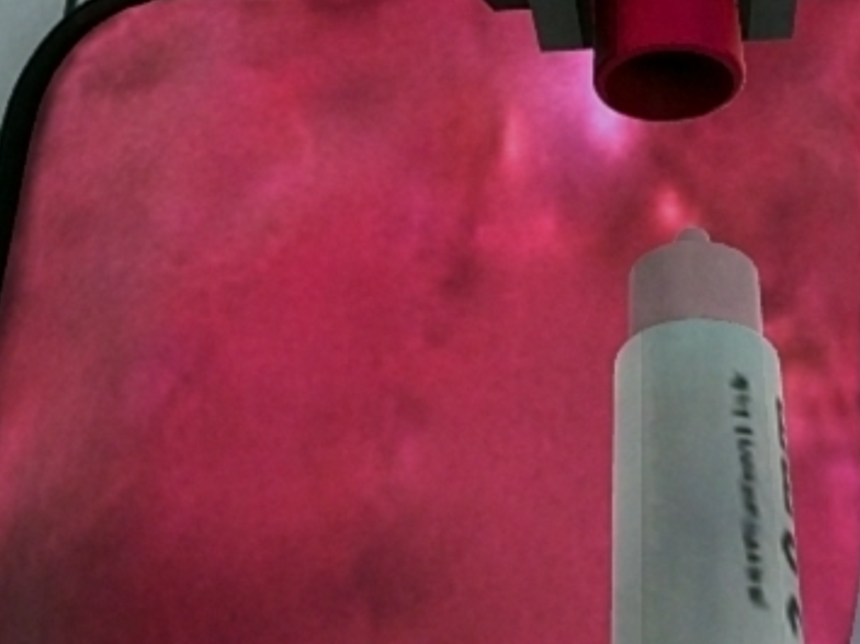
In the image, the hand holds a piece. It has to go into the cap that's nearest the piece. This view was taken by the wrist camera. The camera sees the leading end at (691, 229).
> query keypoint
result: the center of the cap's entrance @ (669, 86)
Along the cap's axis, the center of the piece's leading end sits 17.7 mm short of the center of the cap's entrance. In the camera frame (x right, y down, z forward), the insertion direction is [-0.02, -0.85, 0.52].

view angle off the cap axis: 58°
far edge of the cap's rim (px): (671, 119)
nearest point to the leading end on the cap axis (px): (676, 234)
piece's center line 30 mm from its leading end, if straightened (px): (708, 537)
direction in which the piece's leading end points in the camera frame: [0.01, -0.73, 0.68]
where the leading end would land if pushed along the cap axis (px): (683, 80)

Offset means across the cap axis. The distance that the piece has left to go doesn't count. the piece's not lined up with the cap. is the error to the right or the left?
to the right

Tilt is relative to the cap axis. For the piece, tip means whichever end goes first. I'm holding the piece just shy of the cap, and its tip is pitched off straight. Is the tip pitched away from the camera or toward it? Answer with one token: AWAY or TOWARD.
AWAY

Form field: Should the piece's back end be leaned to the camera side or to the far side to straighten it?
The back end should be leaned 12° to the far side.

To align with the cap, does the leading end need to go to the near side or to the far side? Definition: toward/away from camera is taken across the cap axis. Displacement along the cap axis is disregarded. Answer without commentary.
far side

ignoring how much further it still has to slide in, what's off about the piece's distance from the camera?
it's too close
